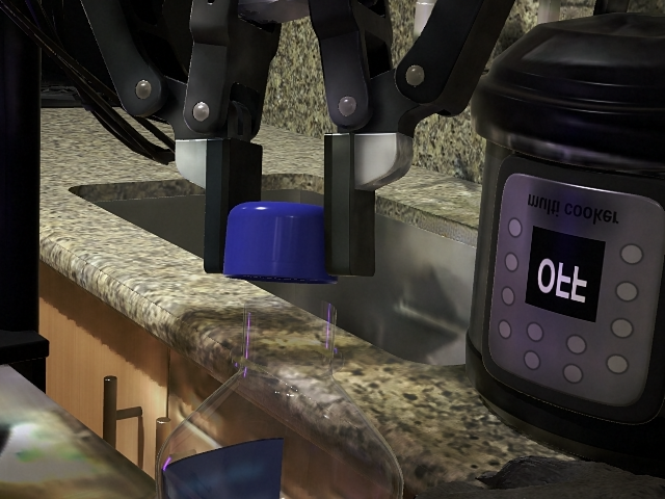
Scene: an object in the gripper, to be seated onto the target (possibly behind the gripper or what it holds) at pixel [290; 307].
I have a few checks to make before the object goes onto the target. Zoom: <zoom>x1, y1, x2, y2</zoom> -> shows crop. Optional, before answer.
<zoom>190, 130, 400, 340</zoom>
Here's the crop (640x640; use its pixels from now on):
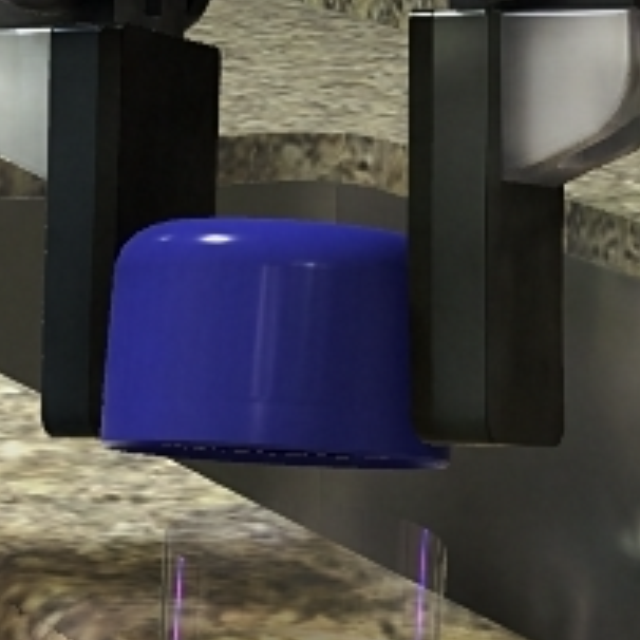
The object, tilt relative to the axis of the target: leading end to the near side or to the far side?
Near side
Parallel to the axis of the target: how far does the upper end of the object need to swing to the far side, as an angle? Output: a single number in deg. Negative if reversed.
-18
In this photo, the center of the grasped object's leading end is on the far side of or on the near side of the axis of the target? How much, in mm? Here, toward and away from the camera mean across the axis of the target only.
0.1 mm to the far side
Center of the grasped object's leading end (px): (275, 457)
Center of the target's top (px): (305, 541)
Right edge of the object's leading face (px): (450, 467)
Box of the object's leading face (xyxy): [99, 444, 449, 469]
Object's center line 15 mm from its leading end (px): (285, 290)
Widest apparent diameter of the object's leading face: 350 px
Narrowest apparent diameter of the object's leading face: 16 px
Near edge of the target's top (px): (303, 585)
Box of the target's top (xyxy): [164, 500, 445, 586]
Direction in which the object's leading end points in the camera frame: [-0.05, 1.00, -0.07]
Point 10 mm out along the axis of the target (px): (311, 434)
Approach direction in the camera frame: [-0.07, 0.97, 0.24]
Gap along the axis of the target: 7.6 mm
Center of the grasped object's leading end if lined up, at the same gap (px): (310, 459)
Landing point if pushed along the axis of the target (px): (270, 539)
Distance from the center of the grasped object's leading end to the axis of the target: 3.1 mm
